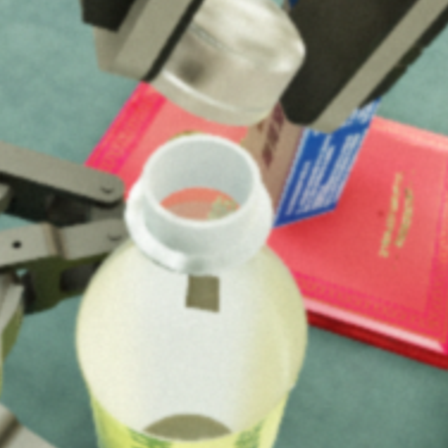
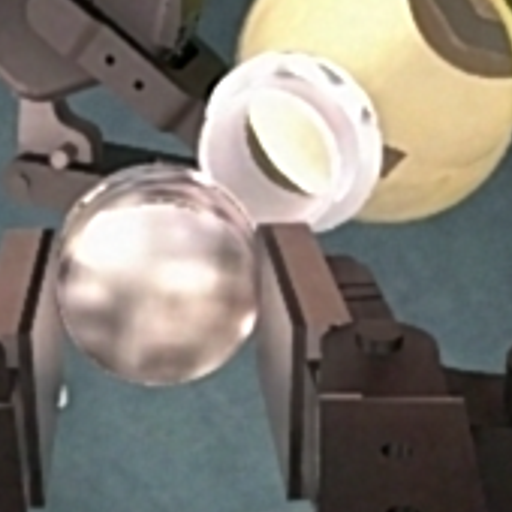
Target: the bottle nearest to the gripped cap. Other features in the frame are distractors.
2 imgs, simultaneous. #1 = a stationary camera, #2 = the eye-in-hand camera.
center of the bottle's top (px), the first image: (201, 177)
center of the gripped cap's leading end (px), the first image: (199, 66)
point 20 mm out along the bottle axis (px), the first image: (206, 110)
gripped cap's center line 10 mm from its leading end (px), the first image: (228, 21)
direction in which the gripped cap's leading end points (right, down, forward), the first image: [-0.52, 0.70, 0.49]
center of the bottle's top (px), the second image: (267, 162)
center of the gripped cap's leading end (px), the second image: (157, 261)
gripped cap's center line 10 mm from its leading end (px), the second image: (158, 287)
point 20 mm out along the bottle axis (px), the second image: (219, 201)
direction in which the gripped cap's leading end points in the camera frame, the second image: [-0.01, -0.30, 0.96]
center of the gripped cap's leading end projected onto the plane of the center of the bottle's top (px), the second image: (251, 184)
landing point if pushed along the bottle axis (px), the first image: (192, 194)
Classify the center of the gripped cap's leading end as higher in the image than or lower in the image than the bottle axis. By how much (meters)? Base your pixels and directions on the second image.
0.004 m lower
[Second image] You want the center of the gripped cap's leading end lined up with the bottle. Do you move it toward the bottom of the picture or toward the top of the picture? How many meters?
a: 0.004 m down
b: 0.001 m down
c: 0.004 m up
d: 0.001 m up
c
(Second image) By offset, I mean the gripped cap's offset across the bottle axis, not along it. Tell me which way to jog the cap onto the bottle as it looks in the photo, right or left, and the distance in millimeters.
Right, 3 millimeters
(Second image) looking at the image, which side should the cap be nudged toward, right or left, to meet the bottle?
right
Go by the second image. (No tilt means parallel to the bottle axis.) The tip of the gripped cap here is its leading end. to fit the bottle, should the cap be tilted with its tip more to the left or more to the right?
right
